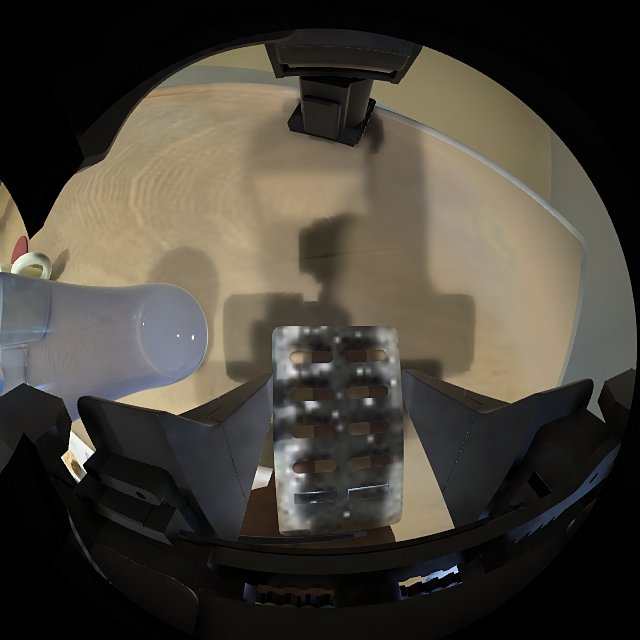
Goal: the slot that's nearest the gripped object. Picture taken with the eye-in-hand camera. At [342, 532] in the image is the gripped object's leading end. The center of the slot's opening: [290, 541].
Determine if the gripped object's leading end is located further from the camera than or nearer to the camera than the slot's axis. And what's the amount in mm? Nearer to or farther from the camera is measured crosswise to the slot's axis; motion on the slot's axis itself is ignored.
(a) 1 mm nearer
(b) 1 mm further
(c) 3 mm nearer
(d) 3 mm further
d
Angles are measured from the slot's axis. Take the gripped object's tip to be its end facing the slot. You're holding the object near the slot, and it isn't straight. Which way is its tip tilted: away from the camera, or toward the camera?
toward
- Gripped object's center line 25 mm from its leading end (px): [342, 489]
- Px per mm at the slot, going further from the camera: 1.5
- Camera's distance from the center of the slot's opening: 13.4 cm
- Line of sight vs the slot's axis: 37 degrees
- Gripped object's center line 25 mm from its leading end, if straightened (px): [343, 498]
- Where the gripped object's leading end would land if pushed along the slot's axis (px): [342, 534]
